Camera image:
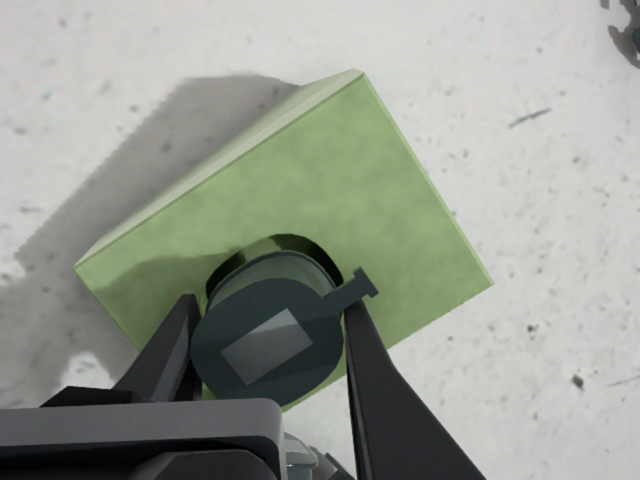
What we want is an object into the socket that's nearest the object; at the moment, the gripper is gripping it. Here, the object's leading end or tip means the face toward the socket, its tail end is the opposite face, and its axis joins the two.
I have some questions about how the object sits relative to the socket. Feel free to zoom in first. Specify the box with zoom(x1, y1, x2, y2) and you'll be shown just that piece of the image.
zoom(150, 130, 390, 370)
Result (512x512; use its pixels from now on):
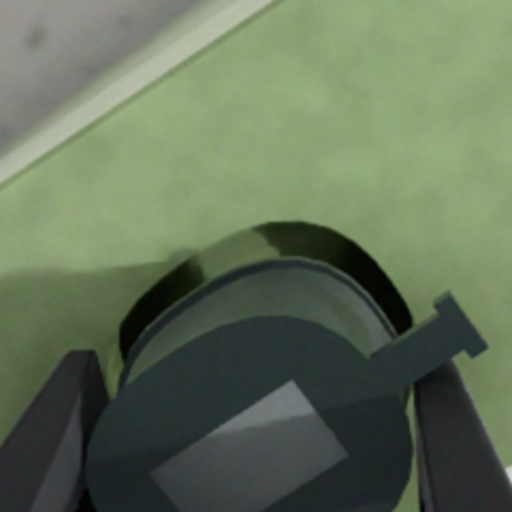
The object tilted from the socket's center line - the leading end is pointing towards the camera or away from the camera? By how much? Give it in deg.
Towards, 1°
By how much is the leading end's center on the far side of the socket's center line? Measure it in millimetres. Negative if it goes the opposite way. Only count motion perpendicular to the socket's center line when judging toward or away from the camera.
0.1
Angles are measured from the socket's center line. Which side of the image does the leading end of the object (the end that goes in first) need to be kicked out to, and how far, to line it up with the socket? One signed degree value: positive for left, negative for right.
3°
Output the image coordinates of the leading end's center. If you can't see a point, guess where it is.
(263, 387)
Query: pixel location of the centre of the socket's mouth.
(264, 366)
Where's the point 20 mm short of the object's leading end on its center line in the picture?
(248, 462)
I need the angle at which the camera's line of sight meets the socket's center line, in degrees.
21°
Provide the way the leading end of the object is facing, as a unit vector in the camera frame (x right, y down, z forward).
[0.01, -0.28, 0.96]
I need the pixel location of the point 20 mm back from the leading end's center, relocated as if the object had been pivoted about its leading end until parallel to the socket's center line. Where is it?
(260, 461)
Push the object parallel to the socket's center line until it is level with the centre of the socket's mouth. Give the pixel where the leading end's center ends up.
(265, 367)
